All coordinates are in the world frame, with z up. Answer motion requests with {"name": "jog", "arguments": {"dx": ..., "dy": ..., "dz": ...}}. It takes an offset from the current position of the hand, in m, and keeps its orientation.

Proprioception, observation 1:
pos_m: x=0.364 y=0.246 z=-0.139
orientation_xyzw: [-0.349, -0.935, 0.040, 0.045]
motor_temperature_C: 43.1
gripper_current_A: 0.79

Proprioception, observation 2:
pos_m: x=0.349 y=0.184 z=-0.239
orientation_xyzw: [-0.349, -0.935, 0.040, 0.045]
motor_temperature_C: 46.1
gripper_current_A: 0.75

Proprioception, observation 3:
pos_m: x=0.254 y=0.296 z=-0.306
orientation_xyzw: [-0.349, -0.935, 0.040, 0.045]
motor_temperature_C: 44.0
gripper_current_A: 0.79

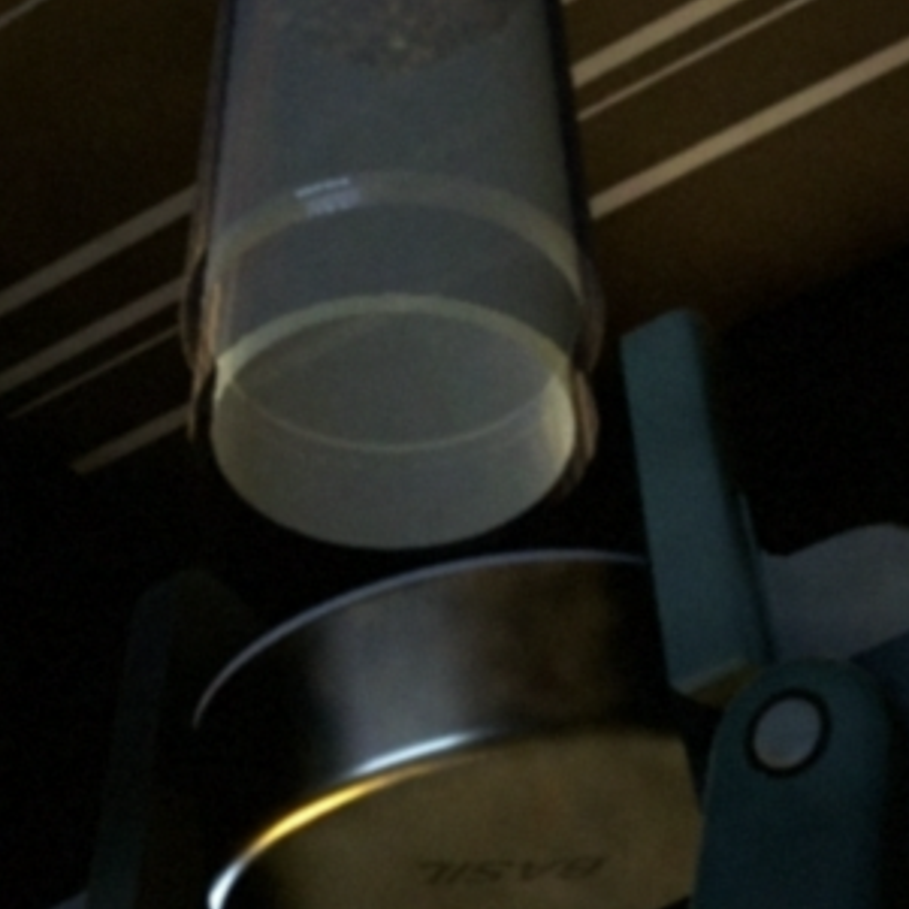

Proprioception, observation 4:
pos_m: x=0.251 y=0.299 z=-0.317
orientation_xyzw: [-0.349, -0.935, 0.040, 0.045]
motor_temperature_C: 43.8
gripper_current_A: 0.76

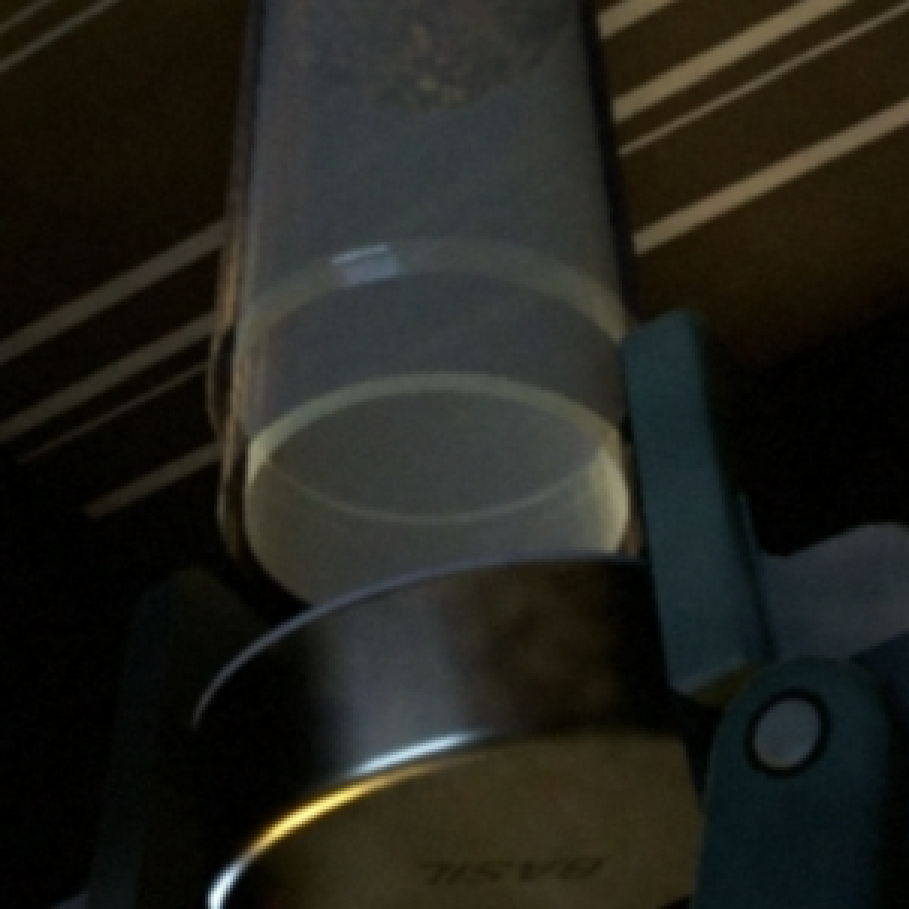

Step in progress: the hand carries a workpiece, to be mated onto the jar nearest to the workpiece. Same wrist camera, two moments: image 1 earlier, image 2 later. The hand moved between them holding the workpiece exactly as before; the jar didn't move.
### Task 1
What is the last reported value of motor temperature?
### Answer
43.8 C
